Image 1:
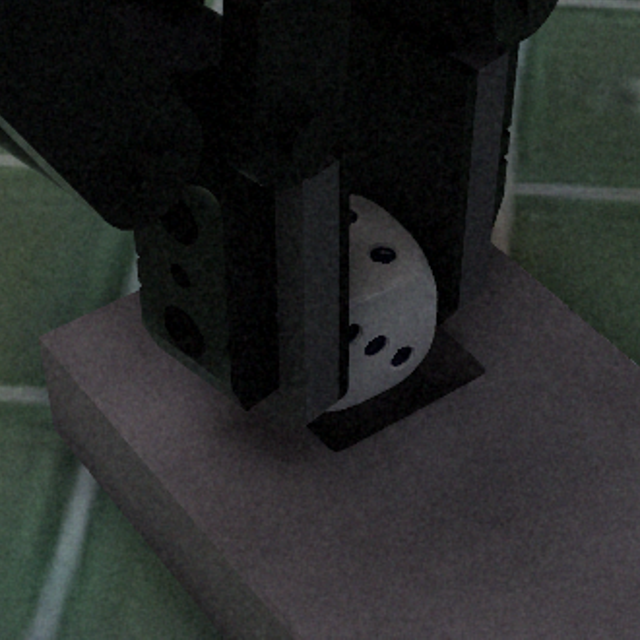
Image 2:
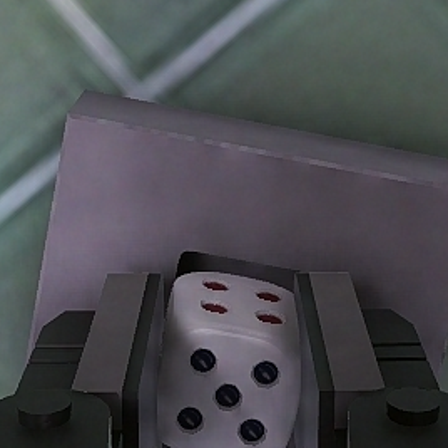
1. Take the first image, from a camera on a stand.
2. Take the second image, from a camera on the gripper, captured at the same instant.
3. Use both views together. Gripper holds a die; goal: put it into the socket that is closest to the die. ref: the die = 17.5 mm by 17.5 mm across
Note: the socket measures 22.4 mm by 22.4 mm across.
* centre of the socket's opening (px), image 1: [357, 357]
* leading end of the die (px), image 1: [331, 354]
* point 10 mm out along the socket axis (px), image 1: [356, 295]
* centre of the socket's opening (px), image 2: [248, 343]
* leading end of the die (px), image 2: [228, 334]
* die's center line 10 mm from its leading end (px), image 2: [228, 368]
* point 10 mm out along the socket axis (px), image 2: [247, 374]
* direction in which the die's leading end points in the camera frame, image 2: [-0.02, -0.23, 0.97]
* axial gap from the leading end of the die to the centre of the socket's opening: 1.2 mm
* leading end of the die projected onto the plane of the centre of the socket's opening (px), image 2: [228, 331]
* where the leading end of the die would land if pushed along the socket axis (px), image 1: [331, 361]

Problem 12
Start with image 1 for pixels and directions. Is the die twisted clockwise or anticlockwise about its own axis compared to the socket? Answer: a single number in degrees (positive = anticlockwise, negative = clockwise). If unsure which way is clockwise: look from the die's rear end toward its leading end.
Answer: -1

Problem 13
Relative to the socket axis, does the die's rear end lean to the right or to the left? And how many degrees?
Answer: right, 3°

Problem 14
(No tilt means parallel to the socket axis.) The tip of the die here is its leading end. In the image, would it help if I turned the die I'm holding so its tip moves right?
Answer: Yes

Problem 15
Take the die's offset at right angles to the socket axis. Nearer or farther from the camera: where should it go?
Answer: farther

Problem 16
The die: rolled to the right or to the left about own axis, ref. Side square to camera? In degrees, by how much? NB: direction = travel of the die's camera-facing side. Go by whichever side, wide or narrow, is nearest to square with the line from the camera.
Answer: right, 35°

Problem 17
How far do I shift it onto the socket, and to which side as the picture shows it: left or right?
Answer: 3.0 mm to the right

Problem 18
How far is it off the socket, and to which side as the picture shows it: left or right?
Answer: 3.0 mm to the left
